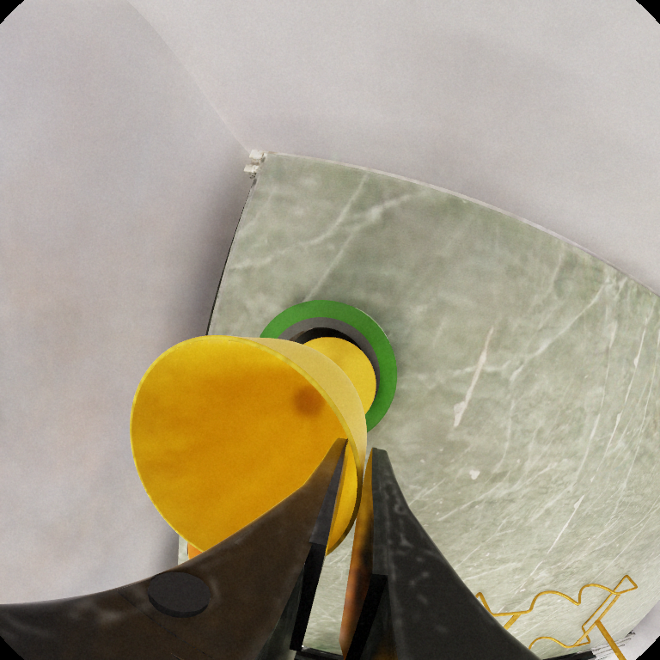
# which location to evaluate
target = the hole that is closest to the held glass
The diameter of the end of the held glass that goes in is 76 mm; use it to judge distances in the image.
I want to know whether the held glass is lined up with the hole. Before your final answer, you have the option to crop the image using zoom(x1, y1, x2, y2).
zoom(160, 290, 450, 580)
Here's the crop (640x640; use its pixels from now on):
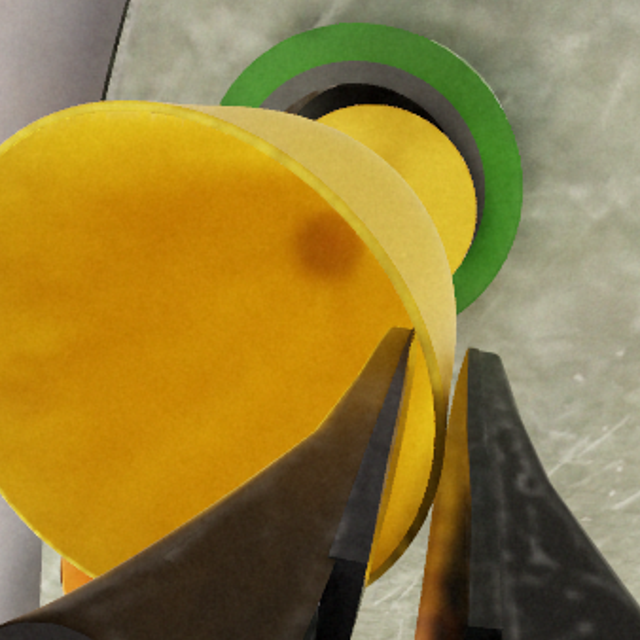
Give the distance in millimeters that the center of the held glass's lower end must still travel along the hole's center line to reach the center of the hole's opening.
Can't tell exactly from this far: roughly 0 to 12 mm. A closer look would settle it.
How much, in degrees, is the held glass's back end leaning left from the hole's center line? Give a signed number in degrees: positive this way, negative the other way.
2
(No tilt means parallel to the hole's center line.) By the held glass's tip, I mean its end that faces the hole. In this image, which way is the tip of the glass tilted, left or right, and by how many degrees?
Right, 2 degrees
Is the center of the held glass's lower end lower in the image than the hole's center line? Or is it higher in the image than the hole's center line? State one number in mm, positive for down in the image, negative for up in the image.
6
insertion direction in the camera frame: [0.15, -0.05, 0.99]
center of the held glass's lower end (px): [371, 208]
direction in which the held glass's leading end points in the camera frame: [0.19, 0.00, 0.98]
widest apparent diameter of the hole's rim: 212 px
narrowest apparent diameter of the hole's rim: 204 px
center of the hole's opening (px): [355, 190]
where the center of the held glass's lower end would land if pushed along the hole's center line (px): [373, 206]
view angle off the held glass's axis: 15°
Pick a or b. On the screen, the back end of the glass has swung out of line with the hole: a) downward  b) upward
b
